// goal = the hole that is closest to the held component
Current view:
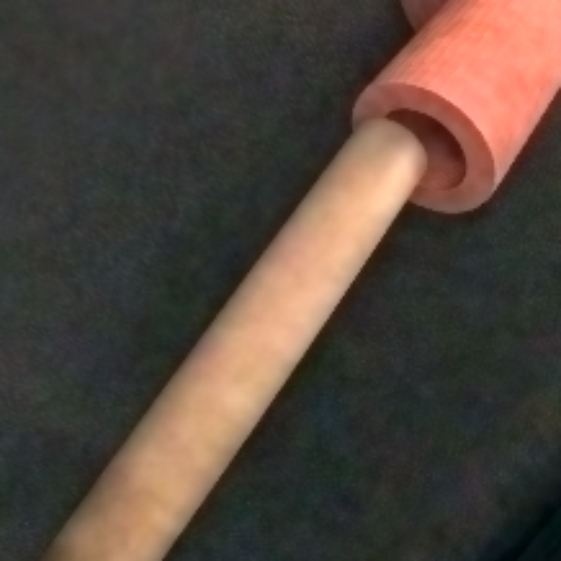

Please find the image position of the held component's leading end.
(395, 142)
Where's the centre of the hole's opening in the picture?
(421, 151)
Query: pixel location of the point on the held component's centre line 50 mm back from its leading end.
(254, 349)
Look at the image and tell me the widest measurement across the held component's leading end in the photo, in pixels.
77 px
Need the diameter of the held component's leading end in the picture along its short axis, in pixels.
43 px
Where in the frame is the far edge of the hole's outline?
(401, 175)
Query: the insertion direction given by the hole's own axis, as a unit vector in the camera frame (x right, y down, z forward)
[0.57, -0.70, 0.43]
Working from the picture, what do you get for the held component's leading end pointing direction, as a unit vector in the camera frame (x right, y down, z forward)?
[0.54, -0.77, 0.34]
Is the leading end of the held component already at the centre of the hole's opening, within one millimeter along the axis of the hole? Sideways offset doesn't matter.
Yes
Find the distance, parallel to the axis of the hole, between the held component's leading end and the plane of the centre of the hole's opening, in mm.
1 mm
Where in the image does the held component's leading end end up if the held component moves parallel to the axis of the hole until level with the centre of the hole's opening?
(397, 140)
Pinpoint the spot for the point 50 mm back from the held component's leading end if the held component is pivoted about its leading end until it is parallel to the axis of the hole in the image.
(242, 329)
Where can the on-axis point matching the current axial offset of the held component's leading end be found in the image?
(419, 153)
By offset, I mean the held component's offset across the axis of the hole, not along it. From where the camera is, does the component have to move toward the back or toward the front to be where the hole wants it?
front
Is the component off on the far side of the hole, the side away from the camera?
Yes
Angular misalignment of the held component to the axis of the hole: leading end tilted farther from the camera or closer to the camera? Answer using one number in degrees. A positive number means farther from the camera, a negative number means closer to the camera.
-6
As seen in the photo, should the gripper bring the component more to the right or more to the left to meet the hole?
It should bring it more to the right.
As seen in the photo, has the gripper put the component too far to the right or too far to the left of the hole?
It has put it too far to the left.
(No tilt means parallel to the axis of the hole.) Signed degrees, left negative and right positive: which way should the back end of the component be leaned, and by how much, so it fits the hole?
-4°
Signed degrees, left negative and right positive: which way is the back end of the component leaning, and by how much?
+4°
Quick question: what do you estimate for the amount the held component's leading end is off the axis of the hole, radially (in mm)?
5 mm
